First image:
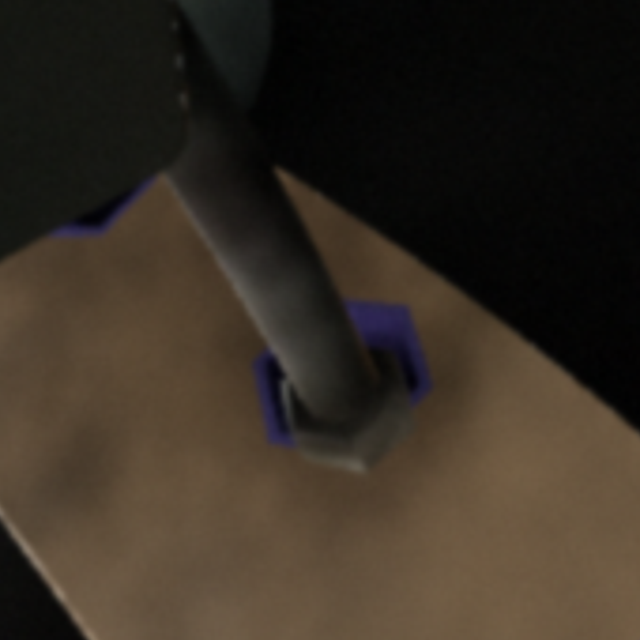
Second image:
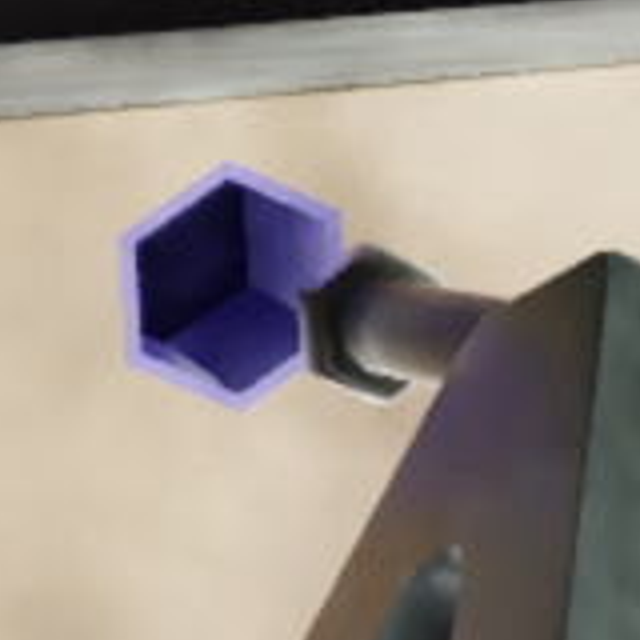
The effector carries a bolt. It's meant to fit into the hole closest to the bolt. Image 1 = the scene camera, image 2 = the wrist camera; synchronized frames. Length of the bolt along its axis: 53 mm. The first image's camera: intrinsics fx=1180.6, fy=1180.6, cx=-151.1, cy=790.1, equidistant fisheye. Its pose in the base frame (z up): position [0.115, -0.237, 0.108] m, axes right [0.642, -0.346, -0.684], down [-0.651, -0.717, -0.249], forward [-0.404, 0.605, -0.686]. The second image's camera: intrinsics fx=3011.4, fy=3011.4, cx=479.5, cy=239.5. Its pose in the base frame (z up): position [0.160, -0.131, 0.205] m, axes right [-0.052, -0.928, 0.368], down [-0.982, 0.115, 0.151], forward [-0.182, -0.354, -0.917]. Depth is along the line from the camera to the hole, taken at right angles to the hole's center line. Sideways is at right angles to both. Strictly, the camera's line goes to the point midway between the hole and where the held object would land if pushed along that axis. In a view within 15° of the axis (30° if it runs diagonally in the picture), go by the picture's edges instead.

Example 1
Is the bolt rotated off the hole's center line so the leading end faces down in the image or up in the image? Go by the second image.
Down
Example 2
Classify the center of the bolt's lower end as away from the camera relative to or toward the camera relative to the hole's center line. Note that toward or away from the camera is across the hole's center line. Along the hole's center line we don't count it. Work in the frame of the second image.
Away
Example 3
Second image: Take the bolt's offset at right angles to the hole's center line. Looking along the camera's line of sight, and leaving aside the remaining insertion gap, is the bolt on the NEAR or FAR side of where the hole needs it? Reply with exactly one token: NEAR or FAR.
FAR
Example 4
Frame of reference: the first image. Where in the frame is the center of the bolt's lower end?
(357, 421)
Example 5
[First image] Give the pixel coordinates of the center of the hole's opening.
(339, 373)
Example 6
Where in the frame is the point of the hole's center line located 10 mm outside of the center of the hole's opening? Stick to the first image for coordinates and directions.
(282, 298)
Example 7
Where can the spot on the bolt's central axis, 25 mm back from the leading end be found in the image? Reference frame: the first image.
(219, 171)
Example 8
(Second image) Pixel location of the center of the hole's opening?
(234, 287)
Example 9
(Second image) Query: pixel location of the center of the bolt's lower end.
(360, 321)
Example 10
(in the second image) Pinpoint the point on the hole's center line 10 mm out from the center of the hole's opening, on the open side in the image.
(287, 316)
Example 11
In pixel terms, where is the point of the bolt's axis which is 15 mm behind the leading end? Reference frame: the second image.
(457, 340)
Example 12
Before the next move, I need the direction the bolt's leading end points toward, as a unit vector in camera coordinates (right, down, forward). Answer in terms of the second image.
[-0.39, -0.04, 0.92]
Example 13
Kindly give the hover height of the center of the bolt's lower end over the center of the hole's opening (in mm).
3.2 mm
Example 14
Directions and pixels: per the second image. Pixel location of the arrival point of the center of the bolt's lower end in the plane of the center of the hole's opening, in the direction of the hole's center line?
(342, 311)
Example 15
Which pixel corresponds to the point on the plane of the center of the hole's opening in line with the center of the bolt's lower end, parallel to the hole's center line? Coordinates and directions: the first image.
(373, 443)
